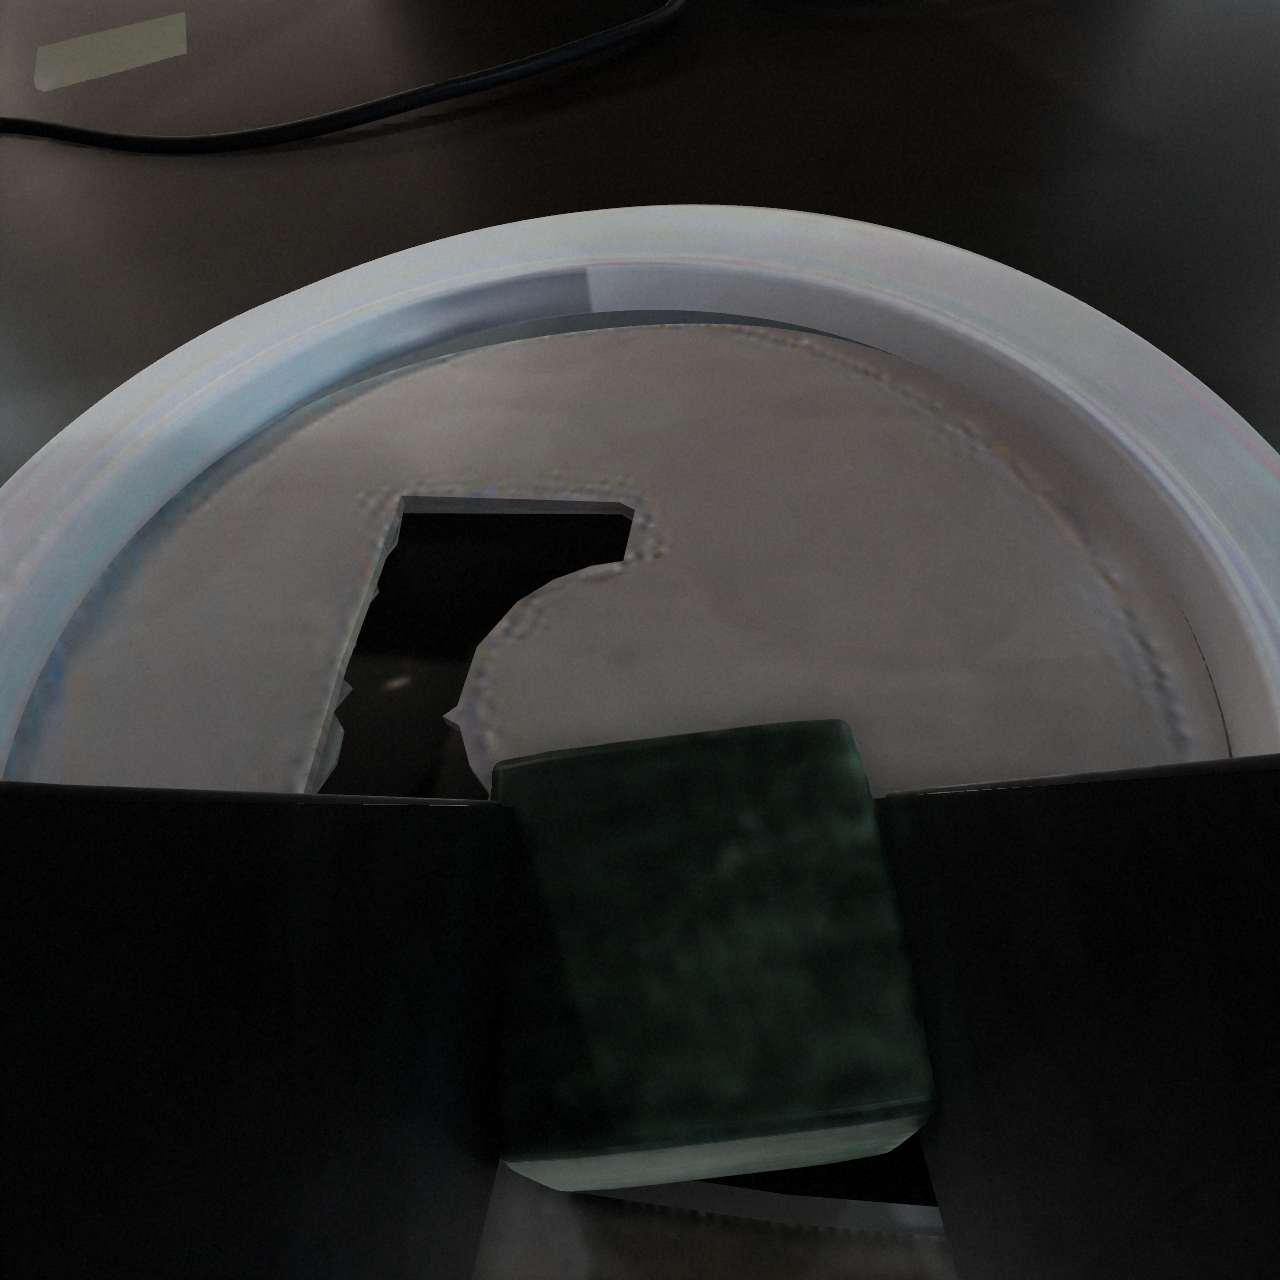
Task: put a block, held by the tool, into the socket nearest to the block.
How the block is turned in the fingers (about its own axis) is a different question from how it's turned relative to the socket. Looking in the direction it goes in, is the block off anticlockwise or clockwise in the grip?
anticlockwise
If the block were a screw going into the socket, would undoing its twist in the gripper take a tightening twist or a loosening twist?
It would take a tightening twist of 6 degrees.
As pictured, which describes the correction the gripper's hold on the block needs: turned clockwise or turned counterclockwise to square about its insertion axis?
It needs to be turned clockwise.
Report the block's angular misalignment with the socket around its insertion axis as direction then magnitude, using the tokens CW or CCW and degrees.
CCW 11
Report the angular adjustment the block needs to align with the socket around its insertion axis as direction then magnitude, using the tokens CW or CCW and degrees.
CW 11
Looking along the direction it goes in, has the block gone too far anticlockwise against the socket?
Yes
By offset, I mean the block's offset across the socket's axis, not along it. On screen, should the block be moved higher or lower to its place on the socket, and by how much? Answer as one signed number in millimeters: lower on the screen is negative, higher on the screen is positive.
-1 mm
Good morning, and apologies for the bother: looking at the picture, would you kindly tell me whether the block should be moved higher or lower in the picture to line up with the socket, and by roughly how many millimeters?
Lower, by 1 mm
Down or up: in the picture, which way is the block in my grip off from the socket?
up
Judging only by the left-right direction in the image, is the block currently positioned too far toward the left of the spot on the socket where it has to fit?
Yes
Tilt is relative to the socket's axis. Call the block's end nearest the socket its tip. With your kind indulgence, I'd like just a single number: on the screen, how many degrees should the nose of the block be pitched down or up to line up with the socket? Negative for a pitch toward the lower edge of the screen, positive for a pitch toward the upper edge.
-2°
